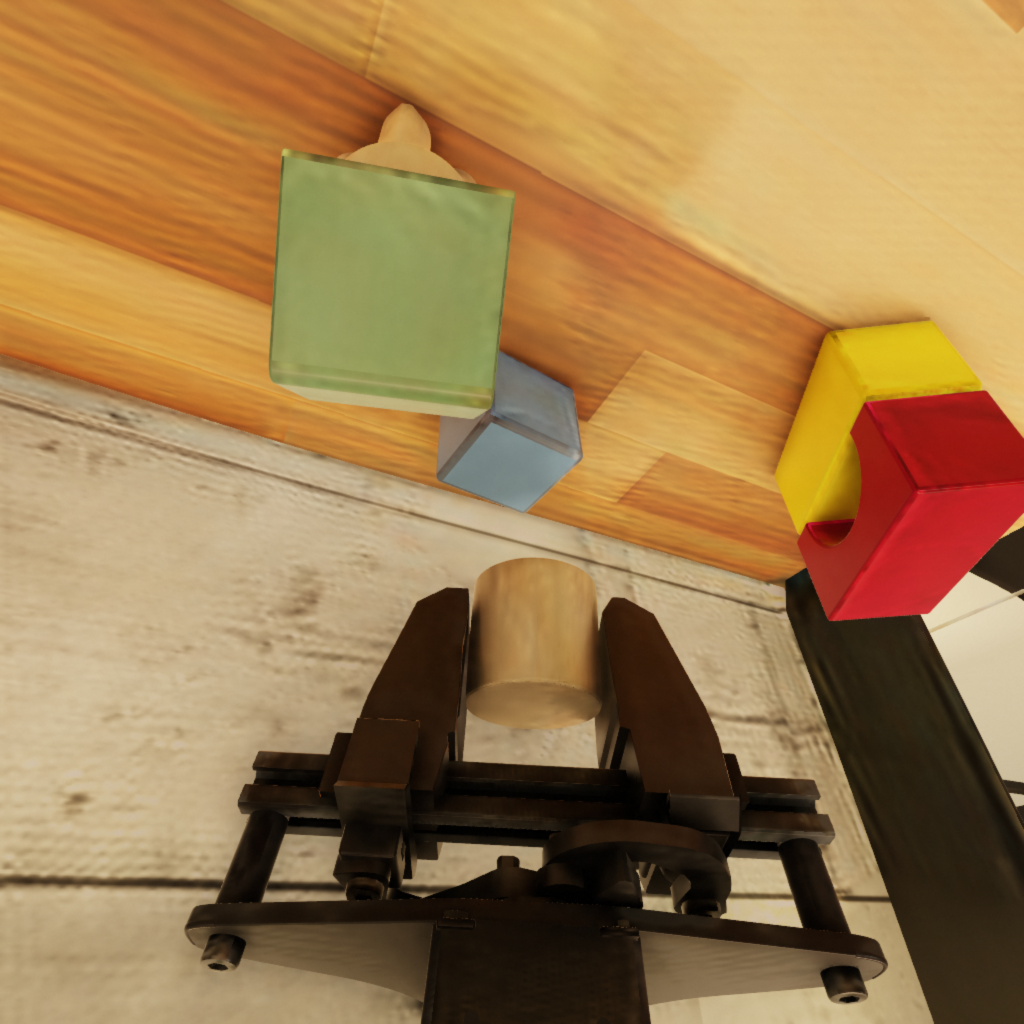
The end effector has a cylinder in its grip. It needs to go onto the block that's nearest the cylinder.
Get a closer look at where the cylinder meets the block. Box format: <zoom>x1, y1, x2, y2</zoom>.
<zoom>260, 310, 720, 770</zoom>
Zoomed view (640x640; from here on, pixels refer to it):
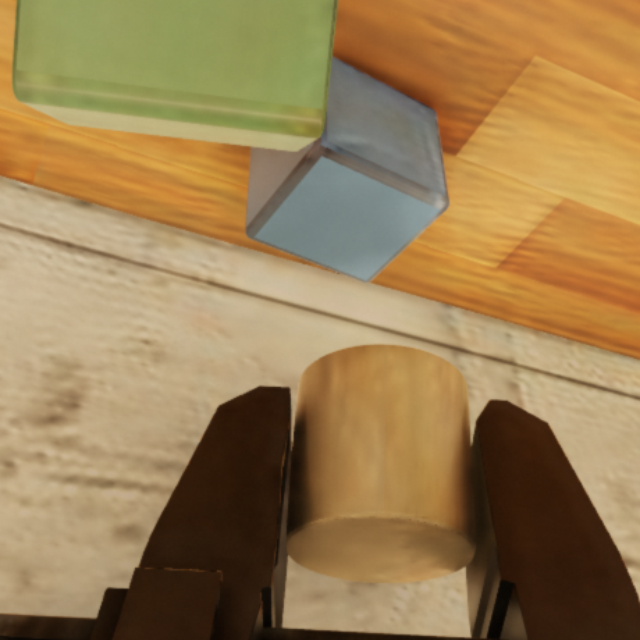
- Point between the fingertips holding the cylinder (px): (381, 434)

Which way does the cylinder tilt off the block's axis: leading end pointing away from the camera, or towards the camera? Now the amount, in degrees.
0 deg

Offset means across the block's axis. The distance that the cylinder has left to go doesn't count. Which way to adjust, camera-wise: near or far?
Near.

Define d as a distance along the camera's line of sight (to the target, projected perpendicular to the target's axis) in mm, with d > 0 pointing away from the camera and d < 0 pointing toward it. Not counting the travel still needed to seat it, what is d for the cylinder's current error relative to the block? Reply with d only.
5.5
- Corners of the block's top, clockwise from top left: (317, 145), (453, 206), (369, 286), (243, 240)
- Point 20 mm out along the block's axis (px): (349, 306)
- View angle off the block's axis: 48 deg
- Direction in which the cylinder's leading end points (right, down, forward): [0.04, -0.79, 0.61]
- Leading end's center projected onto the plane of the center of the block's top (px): (373, 240)

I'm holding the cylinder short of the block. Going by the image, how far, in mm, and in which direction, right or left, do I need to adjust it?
5.2 mm, left
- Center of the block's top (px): (346, 223)
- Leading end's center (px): (382, 388)
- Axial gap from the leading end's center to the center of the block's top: 34.1 mm

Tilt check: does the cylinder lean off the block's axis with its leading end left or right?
Right

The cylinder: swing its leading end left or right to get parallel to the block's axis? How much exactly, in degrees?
4 deg left
